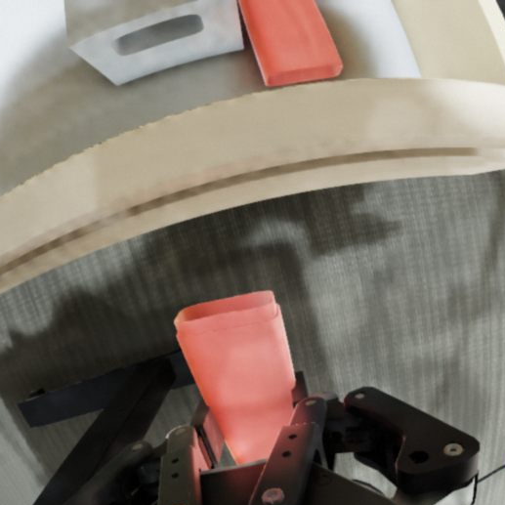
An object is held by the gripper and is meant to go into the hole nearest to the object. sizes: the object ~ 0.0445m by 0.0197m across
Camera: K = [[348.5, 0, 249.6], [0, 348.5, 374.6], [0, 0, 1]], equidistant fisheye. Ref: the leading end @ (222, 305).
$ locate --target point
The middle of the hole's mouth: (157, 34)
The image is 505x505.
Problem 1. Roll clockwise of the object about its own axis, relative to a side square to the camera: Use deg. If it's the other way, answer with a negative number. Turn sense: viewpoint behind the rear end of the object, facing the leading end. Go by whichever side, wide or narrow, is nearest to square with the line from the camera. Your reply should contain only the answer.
-16
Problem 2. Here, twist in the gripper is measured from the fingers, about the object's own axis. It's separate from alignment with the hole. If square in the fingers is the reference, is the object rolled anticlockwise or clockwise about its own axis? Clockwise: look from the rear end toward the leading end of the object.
anticlockwise
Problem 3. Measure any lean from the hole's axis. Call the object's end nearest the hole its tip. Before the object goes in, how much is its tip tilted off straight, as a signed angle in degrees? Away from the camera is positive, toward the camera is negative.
-11°
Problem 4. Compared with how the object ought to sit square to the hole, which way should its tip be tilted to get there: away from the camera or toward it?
Away from the camera
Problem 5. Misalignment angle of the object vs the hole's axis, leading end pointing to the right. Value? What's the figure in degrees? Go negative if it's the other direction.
-4
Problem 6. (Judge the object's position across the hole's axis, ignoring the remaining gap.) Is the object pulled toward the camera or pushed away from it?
pulled
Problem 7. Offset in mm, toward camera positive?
24.9 mm
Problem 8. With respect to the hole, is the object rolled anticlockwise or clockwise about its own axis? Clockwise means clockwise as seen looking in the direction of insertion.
anticlockwise
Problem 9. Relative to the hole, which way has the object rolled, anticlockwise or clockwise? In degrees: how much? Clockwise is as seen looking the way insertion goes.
anticlockwise, 5 degrees
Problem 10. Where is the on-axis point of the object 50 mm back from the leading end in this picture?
(252, 399)
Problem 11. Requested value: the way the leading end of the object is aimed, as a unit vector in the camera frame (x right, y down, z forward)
[-0.25, -0.80, -0.55]
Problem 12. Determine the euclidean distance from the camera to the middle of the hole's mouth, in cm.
20.4 cm
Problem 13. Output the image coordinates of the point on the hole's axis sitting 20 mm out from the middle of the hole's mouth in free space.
(163, 63)
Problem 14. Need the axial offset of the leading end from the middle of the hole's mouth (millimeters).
143.9 mm
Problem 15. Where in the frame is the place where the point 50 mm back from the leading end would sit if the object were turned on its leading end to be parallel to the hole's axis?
(248, 411)
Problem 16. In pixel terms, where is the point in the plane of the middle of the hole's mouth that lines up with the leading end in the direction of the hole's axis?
(155, 7)
